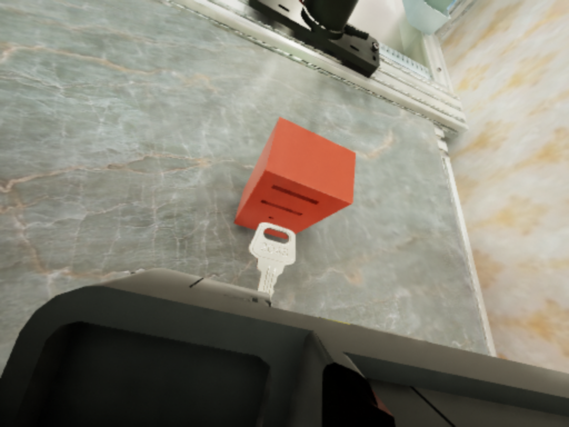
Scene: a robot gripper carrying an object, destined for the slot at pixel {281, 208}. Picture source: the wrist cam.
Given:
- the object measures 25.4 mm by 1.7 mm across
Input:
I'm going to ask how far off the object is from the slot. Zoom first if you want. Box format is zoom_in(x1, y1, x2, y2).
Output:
zoom_in(220, 100, 410, 290)
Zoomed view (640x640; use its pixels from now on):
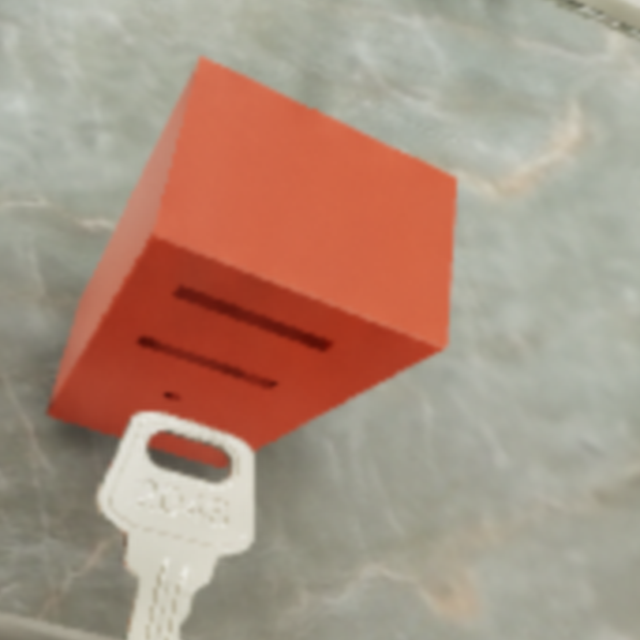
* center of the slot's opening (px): x=208, y=363
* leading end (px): x=196, y=425
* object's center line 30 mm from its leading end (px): x=155, y=619
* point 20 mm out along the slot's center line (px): x=187, y=464
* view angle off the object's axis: 70 degrees
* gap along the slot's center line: 17.2 mm
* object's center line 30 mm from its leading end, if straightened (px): x=155, y=619
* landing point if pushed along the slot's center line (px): x=216, y=331
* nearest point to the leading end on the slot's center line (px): x=190, y=450
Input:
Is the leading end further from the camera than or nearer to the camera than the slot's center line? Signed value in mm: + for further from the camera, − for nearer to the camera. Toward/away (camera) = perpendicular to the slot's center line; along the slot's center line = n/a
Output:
-13.4
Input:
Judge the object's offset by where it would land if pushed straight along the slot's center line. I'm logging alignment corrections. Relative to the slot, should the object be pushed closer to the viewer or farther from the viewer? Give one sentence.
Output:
It should be pushed farther from the viewer.
